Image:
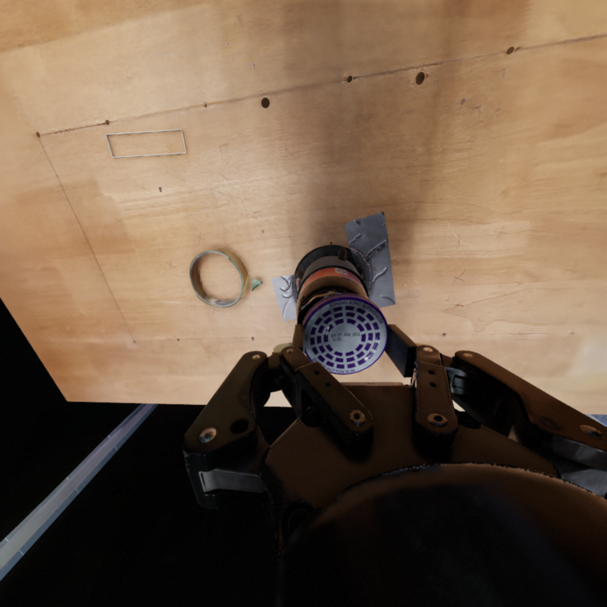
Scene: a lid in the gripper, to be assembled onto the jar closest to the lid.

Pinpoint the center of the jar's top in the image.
(332, 329)

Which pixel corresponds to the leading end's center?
(343, 333)

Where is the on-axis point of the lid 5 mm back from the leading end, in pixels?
(344, 336)

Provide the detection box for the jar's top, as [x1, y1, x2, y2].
[296, 293, 371, 360]

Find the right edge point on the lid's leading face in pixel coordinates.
(386, 328)

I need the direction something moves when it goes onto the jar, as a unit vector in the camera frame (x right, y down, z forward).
[0.11, -0.36, 0.93]

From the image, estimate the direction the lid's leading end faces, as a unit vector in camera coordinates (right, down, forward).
[0.01, -0.33, 0.95]

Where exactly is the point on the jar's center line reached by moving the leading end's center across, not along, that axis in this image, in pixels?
(333, 331)

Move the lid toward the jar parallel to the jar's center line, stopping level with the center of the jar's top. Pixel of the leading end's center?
(342, 330)

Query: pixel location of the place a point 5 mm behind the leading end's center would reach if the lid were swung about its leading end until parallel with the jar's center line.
(343, 337)

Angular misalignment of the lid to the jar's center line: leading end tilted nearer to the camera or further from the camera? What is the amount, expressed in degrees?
2° further

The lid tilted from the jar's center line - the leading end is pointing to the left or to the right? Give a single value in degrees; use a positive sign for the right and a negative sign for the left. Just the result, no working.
-6

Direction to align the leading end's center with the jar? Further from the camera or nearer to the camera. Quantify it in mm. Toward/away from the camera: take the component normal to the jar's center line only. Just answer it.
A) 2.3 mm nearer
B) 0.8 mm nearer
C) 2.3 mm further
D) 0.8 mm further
A
